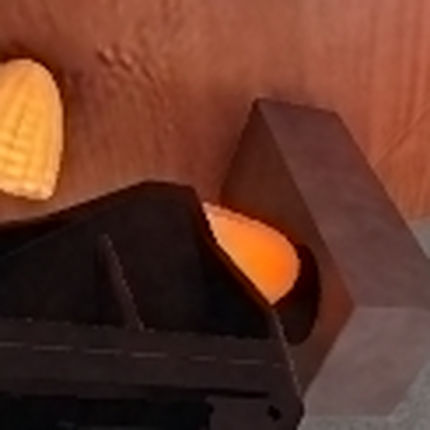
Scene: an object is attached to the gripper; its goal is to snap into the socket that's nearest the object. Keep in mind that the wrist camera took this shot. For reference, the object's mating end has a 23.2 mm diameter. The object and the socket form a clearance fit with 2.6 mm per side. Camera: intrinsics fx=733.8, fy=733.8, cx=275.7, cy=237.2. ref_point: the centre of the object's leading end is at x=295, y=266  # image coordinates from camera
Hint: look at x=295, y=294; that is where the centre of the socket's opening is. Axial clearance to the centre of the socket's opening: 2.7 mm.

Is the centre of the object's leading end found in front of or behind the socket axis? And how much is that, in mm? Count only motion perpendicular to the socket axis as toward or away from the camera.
in front, 3.9 mm
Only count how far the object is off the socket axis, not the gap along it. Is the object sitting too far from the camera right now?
No
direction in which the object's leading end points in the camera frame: [0.89, 0.04, 0.46]
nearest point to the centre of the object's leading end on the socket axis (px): x=286, y=293
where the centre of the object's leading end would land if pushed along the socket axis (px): x=303, y=267
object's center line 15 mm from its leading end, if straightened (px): x=244, y=262
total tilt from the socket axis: 4°
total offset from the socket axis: 8.5 mm
